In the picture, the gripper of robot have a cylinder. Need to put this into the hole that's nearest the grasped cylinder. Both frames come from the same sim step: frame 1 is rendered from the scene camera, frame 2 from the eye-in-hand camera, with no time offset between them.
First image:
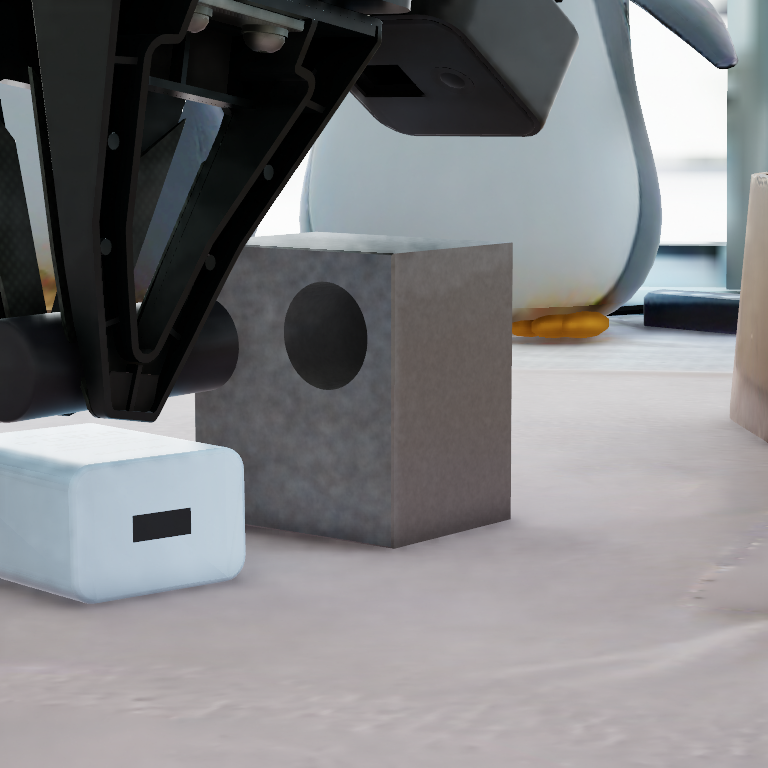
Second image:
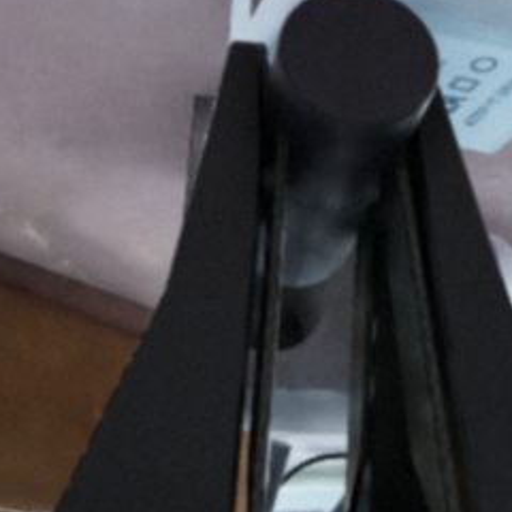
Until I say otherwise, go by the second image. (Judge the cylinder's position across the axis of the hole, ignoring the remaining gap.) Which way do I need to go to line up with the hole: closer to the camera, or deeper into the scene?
Deeper into the scene.
